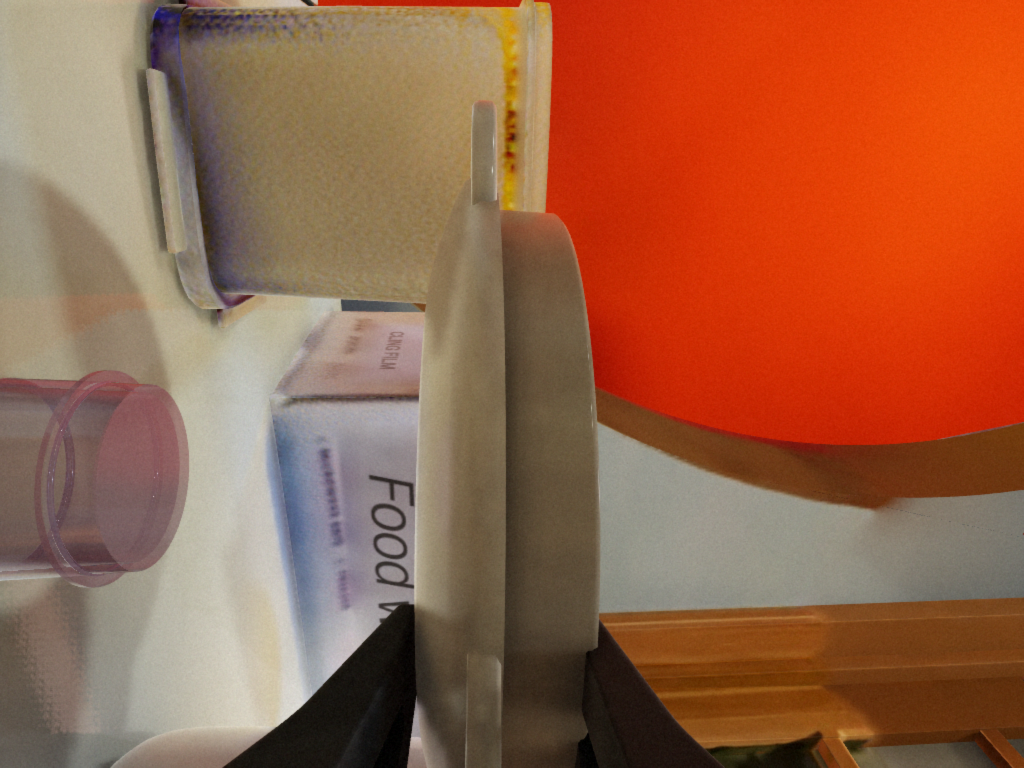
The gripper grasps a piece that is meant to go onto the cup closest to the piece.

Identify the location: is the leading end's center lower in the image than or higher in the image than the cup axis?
lower

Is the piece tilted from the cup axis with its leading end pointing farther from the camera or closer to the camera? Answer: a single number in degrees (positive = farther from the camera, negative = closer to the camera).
0

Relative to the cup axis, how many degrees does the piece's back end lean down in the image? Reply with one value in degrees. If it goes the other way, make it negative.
1

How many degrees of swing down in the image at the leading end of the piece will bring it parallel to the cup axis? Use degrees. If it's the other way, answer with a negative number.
1

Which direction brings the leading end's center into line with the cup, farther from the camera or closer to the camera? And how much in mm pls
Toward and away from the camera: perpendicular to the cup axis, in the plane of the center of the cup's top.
4 mm closer
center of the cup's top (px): (149, 475)
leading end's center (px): (431, 490)
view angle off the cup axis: 65°
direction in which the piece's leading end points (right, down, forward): [-1.00, -0.01, -0.08]
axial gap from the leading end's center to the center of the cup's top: 61 mm
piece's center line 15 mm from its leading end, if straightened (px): (496, 490)
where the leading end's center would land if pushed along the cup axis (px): (155, 494)
